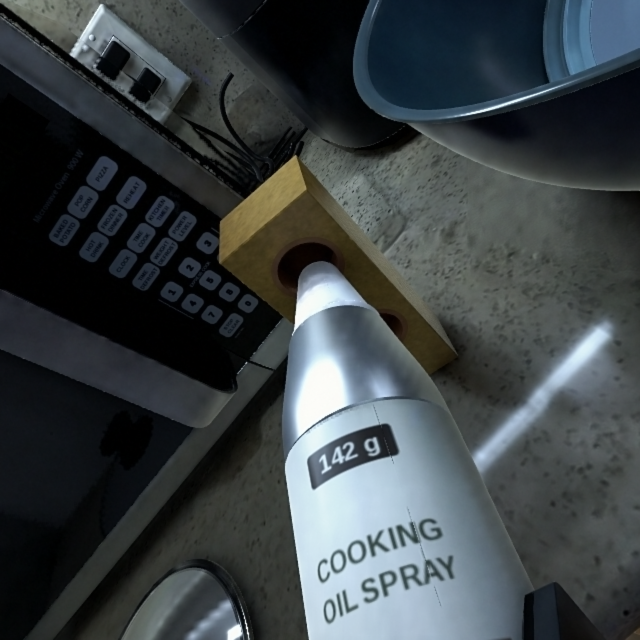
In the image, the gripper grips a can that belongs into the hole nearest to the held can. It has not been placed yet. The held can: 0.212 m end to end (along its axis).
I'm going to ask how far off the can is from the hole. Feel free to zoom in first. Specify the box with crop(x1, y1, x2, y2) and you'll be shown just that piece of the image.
crop(220, 210, 440, 430)
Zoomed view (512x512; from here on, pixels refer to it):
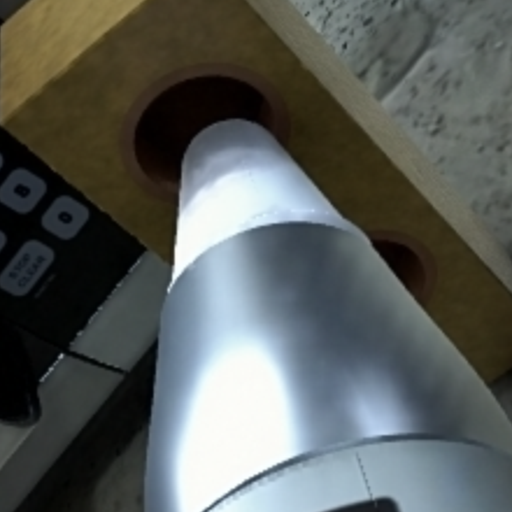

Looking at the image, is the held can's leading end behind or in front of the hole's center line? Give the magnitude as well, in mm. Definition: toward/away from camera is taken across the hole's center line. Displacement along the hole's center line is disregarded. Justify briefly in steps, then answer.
Leading end at (228, 151), hole at (205, 137)
Gap along the axis ≈ 3.6 mm
Pushed straight in, it lands at (225, 140)
Its miss has a component of 7.8 px away from the viewer
Scale that way ≈ 4.37 px/mm
Offset = 7.8 / 4.37 = 1.8 mm
Answer: behind, 1.8 mm

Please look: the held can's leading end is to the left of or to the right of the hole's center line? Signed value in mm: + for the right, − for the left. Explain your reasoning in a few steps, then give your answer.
Leading end at (228, 151), hole at (205, 137)
Gap along the axis ≈ 3.6 mm
Pushed straight in, it lands at (225, 140)
Its miss has a component of 18.8 px to the right
Scale that way ≈ 5.22 px/mm
Offset = 18.8 / 5.22 = 3.6 mm
Answer: 3.6

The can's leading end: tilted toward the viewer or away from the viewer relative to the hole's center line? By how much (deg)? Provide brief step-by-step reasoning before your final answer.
Leading end at (228, 151)
50 mm back along its center line: (285, 340)
If it were straight, that would be at (276, 328)
The difference has a component of 14.1 px away from the viewer
At about 4.61 px/mm, that's 14.1 / 4.61 = 3.1 mm
Its tail end leans asin(3.1 / 50) = 4° that way, so its leading end points toward the viewer
Answer: toward, 4 degrees
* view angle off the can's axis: 38 degrees
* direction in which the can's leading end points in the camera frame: [-0.18, -0.66, 0.73]
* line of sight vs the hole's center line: 34 degrees
